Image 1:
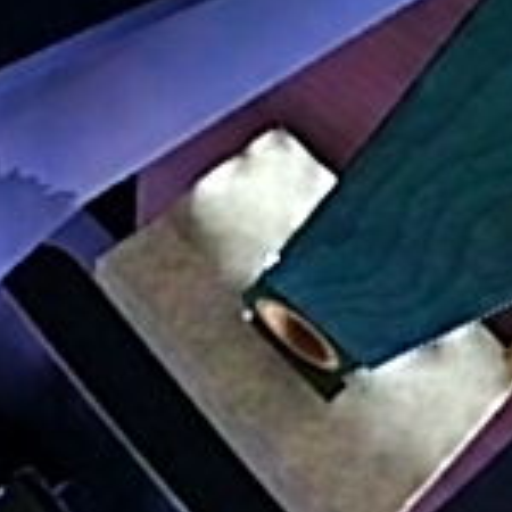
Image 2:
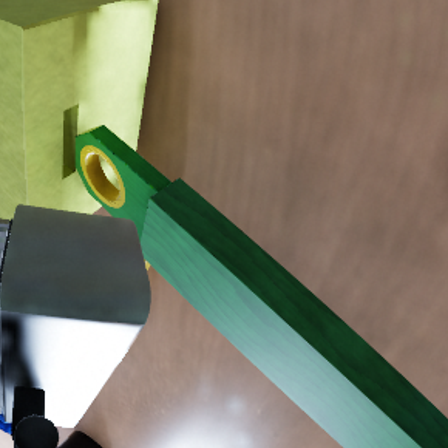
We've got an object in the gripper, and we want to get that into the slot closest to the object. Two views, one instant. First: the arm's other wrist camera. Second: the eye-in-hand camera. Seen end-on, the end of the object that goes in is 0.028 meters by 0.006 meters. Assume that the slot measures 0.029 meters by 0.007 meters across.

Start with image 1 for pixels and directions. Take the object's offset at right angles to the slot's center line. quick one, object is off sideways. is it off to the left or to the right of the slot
to the left
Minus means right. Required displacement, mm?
-3 mm
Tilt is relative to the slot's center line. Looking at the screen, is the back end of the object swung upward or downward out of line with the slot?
downward
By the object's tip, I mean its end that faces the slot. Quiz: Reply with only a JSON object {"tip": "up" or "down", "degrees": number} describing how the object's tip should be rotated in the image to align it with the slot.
{"tip": "down", "degrees": 10}
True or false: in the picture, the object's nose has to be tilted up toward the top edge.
False
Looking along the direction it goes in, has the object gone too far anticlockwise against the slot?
Yes
